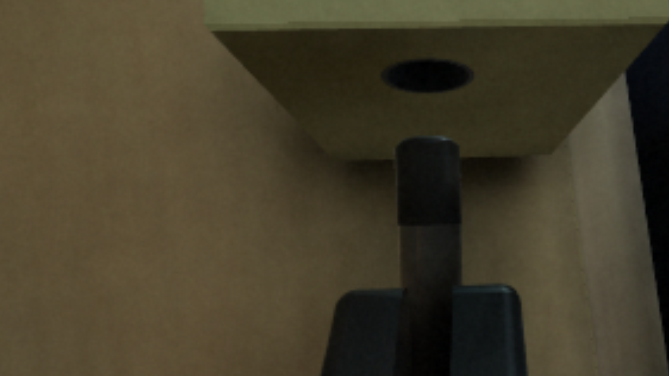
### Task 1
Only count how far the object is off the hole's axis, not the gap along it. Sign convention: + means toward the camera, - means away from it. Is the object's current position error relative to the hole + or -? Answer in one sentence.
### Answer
The error is +.
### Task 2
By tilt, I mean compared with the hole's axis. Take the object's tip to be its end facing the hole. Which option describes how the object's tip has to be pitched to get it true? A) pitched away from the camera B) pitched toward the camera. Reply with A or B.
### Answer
A
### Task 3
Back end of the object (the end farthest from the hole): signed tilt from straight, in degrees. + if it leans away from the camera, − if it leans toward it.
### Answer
8°
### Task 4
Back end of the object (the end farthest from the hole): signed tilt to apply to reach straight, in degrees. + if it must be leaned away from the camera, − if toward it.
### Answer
-8°
